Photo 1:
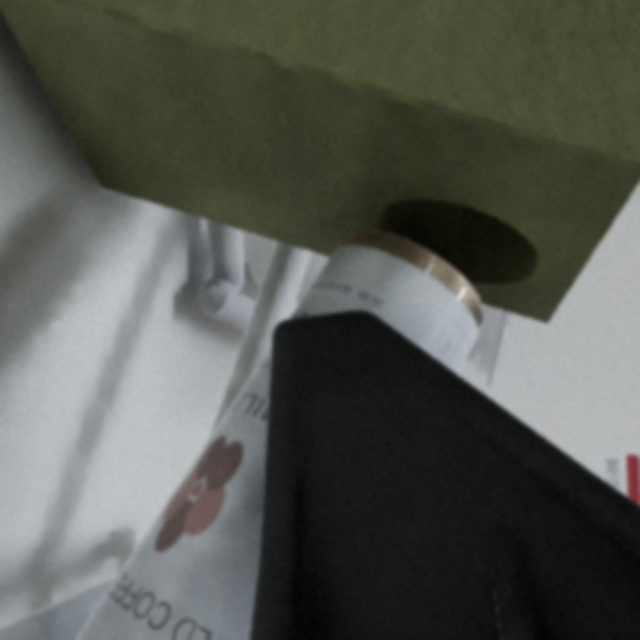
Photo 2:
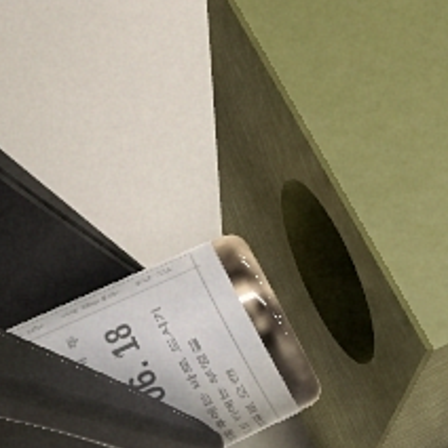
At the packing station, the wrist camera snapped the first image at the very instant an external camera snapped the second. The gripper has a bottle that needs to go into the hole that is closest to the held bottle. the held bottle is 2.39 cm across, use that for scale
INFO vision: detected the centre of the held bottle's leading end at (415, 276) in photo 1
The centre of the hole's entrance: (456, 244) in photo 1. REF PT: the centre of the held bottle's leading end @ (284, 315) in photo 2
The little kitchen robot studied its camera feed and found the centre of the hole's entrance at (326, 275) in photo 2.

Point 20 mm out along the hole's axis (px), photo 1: (418, 371)
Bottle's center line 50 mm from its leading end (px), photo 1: (211, 621)
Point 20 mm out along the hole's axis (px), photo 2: (173, 334)
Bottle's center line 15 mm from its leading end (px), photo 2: (174, 366)
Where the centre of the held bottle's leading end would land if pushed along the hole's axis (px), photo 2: (327, 298)
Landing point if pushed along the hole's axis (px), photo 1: (427, 239)
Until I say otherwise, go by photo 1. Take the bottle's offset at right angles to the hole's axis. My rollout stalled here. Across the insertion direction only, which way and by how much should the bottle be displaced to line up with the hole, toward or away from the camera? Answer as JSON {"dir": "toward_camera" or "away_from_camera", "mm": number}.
{"dir": "toward_camera", "mm": 1}
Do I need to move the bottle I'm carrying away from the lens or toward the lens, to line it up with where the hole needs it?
I need to move it toward the lens.
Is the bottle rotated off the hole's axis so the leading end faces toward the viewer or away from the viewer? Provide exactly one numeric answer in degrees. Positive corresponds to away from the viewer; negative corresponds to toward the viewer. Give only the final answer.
1
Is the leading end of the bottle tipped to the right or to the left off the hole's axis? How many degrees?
Right, 12°
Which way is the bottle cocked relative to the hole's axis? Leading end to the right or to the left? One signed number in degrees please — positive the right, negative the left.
12
